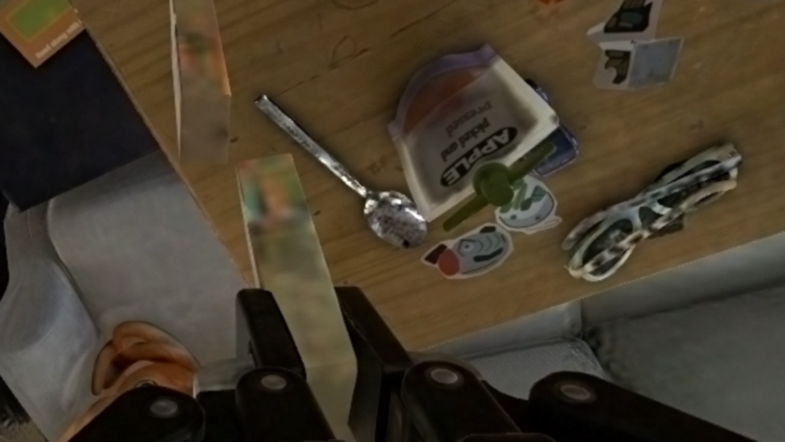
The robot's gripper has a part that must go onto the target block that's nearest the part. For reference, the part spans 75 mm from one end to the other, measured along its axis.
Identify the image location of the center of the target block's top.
(204, 131)

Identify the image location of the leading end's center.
(267, 195)

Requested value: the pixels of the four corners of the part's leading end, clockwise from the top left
(234, 161), (290, 151), (298, 226), (245, 235)

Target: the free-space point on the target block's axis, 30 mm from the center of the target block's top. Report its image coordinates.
(211, 189)

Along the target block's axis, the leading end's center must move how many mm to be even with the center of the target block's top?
32.6 mm

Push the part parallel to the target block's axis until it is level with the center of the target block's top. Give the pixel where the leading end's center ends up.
(254, 131)

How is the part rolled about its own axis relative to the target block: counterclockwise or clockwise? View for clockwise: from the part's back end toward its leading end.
Counterclockwise

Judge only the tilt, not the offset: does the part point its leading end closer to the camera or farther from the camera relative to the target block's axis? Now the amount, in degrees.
Farther, 3°

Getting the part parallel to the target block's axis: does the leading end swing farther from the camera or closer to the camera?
Closer

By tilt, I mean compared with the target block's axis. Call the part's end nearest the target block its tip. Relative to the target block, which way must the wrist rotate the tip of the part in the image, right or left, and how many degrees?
Right, 2 degrees

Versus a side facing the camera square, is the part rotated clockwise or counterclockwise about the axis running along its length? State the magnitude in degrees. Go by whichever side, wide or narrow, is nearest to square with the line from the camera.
Clockwise, 6°

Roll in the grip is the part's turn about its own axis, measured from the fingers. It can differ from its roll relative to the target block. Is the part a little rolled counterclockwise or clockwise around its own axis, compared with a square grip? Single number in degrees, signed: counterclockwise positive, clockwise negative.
11
